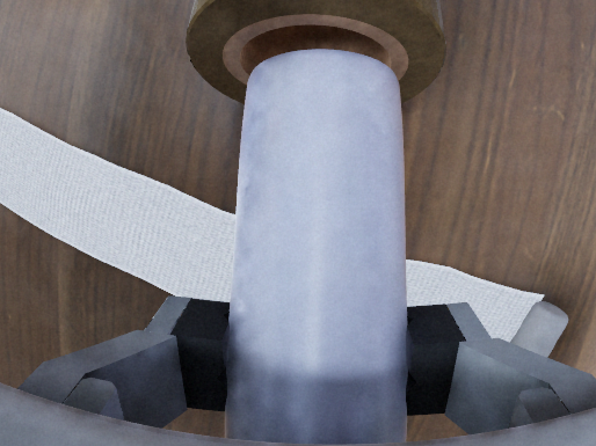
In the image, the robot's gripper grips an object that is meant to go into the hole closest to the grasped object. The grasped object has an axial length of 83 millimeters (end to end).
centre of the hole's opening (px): (315, 64)
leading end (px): (323, 82)
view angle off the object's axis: 61 deg
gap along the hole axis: 4 mm
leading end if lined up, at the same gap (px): (314, 80)
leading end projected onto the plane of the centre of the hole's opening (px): (324, 66)
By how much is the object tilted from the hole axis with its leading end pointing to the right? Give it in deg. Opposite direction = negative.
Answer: -1
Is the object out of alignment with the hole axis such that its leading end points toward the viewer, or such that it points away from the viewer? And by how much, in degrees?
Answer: 1 deg toward
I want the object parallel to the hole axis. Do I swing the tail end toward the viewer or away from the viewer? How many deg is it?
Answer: 1 deg toward
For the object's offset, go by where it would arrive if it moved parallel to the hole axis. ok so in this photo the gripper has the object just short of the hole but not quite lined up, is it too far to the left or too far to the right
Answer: too far to the right
